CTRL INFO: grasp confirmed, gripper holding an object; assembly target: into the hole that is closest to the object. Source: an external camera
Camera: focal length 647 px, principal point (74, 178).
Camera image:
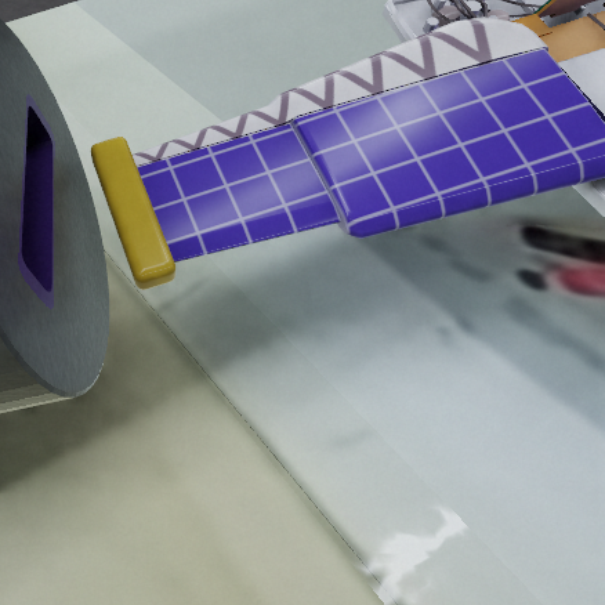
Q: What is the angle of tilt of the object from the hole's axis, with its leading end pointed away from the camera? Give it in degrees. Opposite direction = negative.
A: -18
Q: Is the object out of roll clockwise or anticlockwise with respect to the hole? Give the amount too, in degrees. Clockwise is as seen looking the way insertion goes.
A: 15 degrees anticlockwise
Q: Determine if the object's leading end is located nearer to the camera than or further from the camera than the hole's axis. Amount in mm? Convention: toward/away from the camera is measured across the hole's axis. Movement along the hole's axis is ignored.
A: 27.0 mm further
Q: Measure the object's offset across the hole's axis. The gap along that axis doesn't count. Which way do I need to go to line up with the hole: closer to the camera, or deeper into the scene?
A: Closer to the camera.
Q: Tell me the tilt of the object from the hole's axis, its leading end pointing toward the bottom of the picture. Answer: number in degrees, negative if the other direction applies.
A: +1
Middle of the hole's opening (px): (39, 191)
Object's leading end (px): (112, 215)
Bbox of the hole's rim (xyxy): [20, 101, 52, 297]
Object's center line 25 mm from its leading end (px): (206, 186)
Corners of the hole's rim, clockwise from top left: (28, 101), (52, 140), (51, 297), (20, 259)
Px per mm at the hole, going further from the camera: 1.5
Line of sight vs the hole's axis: 71 degrees
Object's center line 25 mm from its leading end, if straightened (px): (209, 187)
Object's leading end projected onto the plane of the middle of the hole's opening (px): (84, 223)
